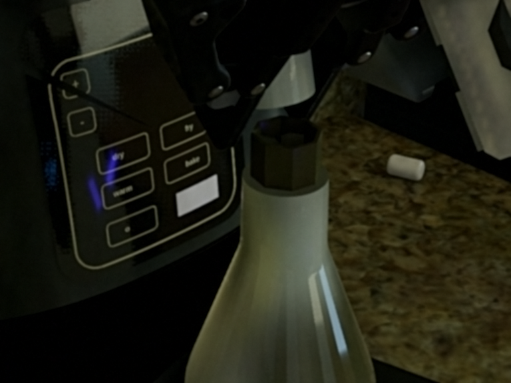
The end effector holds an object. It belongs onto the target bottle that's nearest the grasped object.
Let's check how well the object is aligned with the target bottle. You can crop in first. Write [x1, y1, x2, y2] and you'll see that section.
[190, 20, 390, 220]
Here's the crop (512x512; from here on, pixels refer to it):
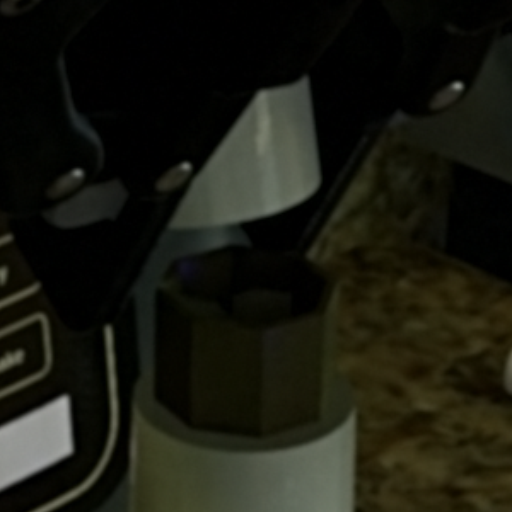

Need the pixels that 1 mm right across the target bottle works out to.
7.4

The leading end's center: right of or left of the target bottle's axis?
Left

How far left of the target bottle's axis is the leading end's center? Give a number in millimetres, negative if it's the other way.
+6

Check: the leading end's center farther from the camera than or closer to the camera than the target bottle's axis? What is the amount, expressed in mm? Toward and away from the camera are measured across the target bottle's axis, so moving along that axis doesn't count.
4 mm farther

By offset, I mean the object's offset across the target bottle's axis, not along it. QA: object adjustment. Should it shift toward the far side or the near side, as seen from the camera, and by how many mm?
Near side, 4 mm

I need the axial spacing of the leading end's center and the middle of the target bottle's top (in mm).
12

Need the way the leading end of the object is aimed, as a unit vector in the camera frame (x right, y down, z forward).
[0.12, 0.92, 0.37]

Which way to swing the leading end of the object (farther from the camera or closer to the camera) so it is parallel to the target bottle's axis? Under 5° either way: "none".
Farther

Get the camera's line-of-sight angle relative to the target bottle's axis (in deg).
62

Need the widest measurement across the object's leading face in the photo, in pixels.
227

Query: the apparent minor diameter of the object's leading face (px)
68

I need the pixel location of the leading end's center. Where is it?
(206, 190)

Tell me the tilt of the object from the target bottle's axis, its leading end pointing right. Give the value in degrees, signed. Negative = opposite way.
+8

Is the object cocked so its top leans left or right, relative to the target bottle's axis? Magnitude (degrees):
8° left
